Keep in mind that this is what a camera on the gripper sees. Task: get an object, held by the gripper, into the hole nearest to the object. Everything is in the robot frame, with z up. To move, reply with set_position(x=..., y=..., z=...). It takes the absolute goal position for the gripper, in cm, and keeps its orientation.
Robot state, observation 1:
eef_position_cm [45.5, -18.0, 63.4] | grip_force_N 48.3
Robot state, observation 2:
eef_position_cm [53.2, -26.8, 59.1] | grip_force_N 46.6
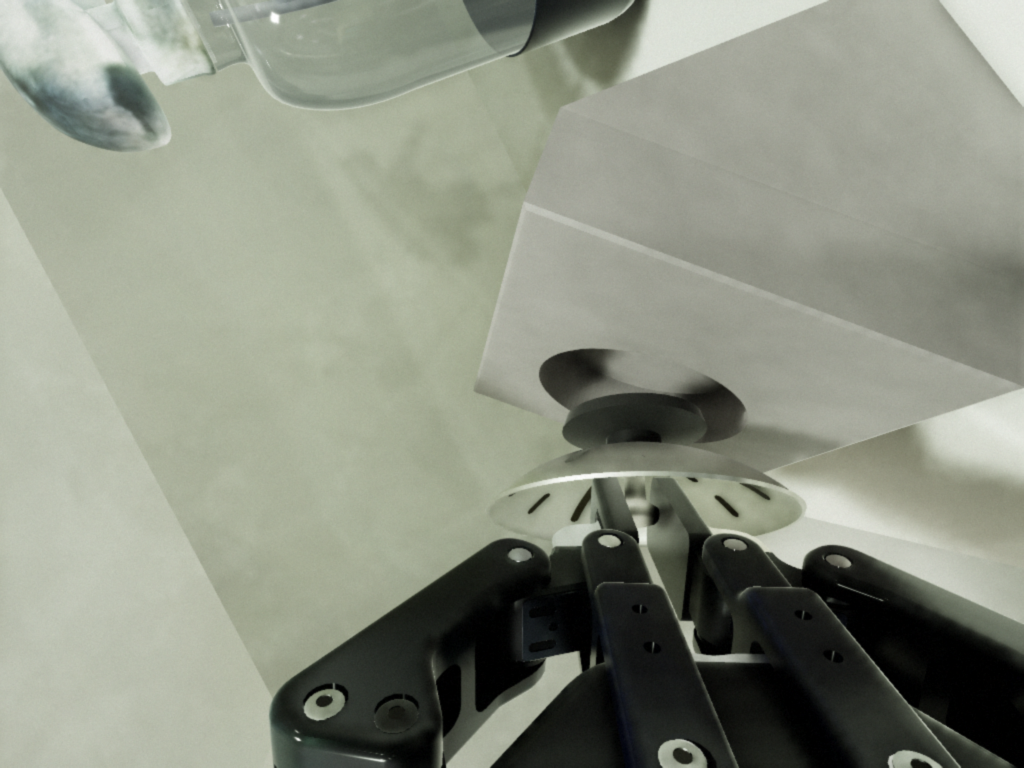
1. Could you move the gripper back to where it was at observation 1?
set_position(x=45.5, y=-18.0, z=63.4)
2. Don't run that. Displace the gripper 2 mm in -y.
set_position(x=53.2, y=-27.0, z=59.1)
